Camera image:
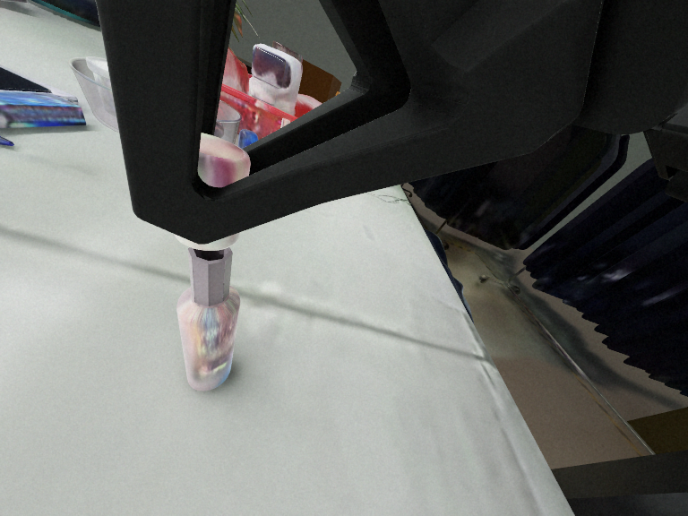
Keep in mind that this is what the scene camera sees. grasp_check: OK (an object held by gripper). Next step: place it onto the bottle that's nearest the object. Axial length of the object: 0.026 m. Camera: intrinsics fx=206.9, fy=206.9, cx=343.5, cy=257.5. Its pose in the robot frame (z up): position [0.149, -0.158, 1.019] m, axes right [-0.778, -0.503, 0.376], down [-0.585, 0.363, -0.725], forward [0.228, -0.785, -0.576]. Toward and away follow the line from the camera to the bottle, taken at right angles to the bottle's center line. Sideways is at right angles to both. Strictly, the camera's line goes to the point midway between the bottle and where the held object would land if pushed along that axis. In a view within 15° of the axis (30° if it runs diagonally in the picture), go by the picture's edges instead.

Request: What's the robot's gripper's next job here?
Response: Move the object 0.8 mm right and 3.0 mm away from the camera. Then guide it straight on.
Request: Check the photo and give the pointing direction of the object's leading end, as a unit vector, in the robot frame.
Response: [0.01, 0.03, -1.00]
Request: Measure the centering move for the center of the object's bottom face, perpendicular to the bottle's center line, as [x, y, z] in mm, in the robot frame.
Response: [2.1, -2.3, 0.0]
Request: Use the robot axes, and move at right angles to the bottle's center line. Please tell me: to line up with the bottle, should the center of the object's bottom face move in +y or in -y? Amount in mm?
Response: -y, 2.3 mm
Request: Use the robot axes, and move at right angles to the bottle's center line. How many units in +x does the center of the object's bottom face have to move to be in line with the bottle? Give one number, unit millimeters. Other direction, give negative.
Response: +2.1
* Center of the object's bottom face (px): [208, 233]
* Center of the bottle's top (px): [211, 250]
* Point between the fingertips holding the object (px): [182, 209]
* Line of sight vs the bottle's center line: 48°
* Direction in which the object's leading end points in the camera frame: [-0.40, 0.73, 0.56]
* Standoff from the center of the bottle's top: 9.5 mm
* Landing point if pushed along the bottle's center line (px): [208, 256]
